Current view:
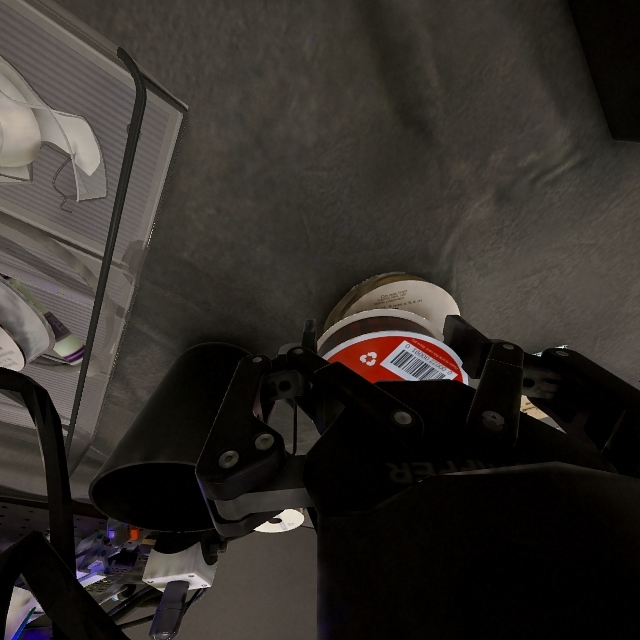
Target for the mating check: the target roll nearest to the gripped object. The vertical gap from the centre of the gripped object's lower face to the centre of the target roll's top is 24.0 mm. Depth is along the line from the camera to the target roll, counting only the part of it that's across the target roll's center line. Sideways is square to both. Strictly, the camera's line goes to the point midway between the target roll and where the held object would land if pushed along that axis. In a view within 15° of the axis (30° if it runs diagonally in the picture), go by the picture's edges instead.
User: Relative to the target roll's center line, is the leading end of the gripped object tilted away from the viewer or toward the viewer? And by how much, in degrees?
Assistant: away, 5 degrees
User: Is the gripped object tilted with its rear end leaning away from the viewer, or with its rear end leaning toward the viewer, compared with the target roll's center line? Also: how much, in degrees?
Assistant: toward, 5 degrees
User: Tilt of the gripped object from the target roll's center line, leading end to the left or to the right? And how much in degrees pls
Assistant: right, 4 degrees
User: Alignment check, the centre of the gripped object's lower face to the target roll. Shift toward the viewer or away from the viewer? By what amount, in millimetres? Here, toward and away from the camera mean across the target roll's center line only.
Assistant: toward, 2.5 mm
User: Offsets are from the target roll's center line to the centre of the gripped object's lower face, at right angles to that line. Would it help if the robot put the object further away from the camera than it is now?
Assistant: No
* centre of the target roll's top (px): [378, 344]
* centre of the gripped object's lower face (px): [377, 371]
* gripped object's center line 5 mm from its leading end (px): [378, 376]
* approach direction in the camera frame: [-0.07, -0.52, 0.85]
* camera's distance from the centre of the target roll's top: 19.8 cm
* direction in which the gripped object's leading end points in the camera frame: [0.02, -0.47, 0.88]
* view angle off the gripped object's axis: 42 degrees
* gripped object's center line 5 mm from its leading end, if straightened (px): [379, 376]
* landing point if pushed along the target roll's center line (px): [369, 350]
